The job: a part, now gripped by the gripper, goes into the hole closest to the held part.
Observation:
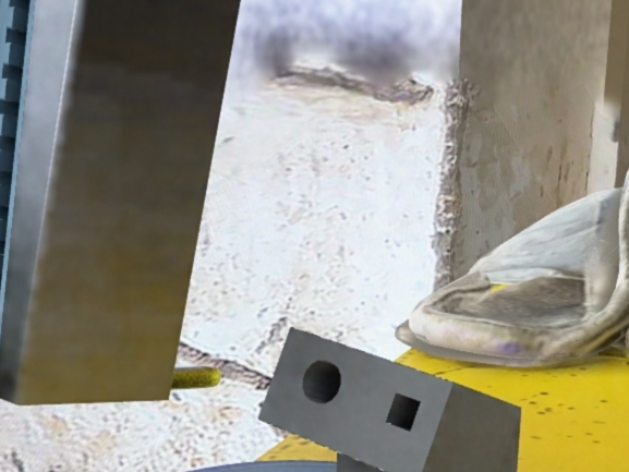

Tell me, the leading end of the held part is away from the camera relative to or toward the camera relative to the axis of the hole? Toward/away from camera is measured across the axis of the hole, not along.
away
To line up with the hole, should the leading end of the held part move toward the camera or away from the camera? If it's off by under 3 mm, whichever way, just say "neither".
toward
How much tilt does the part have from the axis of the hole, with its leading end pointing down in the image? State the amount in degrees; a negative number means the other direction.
-12
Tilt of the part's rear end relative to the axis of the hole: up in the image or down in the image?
down
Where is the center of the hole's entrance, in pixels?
[321, 381]
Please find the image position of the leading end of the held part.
[215, 376]
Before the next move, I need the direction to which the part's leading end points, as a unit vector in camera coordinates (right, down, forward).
[0.54, -0.02, 0.84]
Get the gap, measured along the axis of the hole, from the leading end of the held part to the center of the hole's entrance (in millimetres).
20.3 mm
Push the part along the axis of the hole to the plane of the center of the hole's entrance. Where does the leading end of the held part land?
[295, 398]
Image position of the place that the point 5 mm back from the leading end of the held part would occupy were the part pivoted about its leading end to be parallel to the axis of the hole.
[192, 370]
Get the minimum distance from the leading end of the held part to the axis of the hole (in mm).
5.9 mm
